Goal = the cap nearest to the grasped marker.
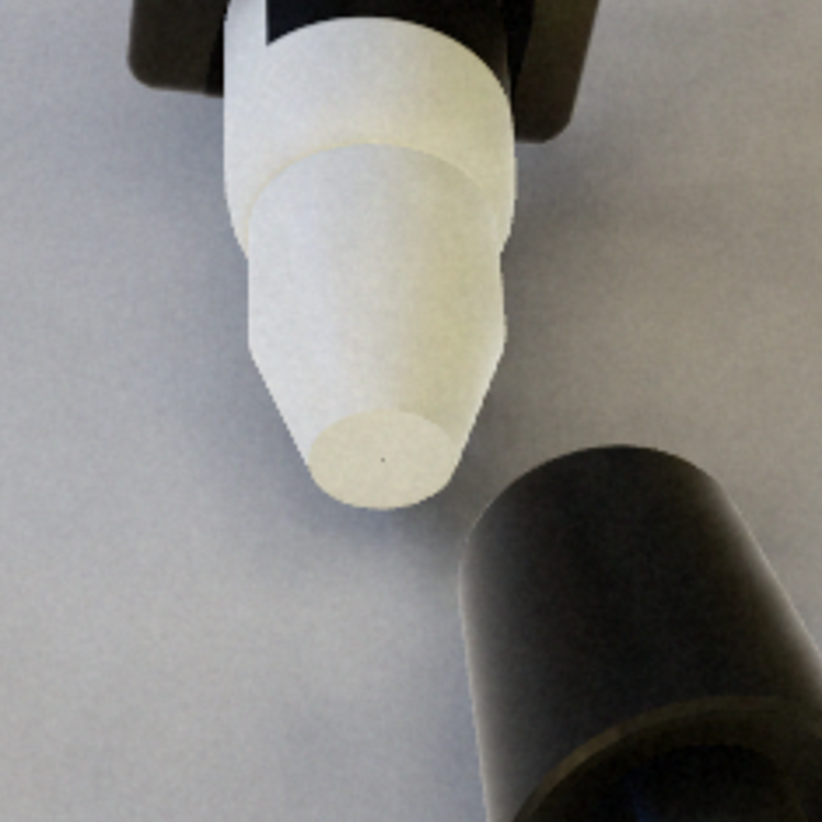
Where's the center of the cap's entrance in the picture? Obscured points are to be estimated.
(602, 562)

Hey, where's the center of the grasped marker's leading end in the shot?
(382, 460)

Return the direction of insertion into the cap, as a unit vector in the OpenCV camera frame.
[0.35, 0.58, -0.74]

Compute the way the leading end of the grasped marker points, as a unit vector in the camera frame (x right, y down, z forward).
[0.20, 0.73, -0.65]

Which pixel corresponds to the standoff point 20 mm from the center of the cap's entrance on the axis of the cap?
(534, 359)

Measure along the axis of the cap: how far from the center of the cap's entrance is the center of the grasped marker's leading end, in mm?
13.2 mm

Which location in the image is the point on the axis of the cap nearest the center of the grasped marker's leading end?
(556, 424)

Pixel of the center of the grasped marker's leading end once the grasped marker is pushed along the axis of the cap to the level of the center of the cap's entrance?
(418, 603)

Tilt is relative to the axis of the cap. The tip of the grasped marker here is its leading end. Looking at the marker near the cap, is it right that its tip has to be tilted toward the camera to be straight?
Yes

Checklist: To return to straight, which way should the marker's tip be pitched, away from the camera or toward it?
The tip should be pitched 10° toward the camera.

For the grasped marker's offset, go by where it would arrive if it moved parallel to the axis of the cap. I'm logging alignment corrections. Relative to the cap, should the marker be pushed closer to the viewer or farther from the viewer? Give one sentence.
It should be pushed farther from the viewer.

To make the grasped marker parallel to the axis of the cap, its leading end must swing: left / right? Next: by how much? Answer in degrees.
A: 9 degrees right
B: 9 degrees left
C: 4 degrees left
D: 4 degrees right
A

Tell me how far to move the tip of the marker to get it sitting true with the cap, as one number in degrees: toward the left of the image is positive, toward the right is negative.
-9°
